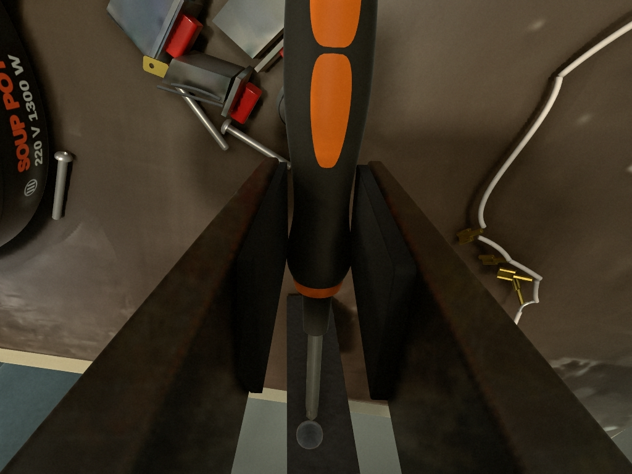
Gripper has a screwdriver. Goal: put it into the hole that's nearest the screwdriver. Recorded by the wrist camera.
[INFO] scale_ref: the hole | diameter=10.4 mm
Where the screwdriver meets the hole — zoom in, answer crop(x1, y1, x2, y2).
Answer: crop(260, 364, 370, 474)
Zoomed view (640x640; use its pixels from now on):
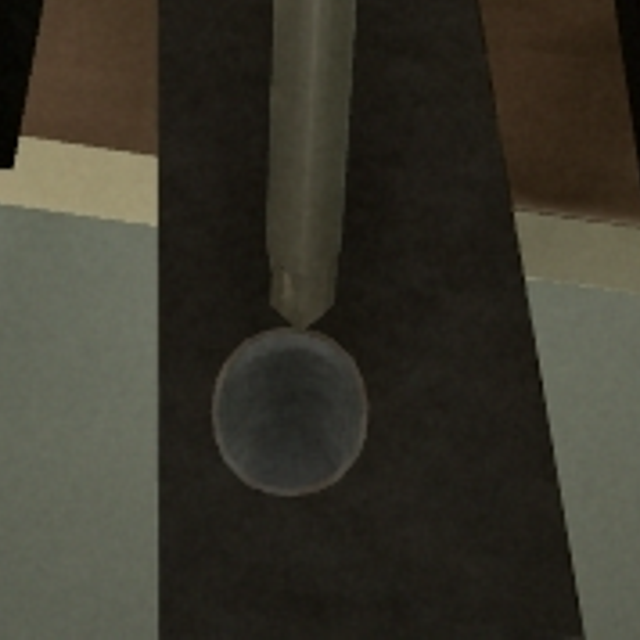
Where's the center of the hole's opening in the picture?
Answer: (290, 408)
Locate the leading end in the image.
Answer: (299, 323)
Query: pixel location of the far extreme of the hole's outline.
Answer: (293, 332)
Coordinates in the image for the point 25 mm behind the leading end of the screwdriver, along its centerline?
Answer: (312, 58)
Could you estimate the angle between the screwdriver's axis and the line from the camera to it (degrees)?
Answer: 35°
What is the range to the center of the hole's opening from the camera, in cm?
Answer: 15.5 cm
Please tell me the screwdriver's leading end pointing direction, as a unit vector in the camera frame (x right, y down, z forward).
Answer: [-0.04, 0.91, 0.42]
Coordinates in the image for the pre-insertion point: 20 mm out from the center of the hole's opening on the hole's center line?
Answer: (296, 260)
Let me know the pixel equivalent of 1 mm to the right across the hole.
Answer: 13.9
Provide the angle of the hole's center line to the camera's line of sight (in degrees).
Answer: 24°
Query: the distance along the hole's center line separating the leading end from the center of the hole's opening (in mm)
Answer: 12 mm
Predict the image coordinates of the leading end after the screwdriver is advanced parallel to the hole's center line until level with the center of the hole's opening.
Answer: (295, 411)
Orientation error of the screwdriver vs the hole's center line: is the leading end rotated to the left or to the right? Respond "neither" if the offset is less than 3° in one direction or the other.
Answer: neither
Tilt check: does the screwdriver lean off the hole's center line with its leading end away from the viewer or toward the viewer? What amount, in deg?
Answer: Toward, 9°
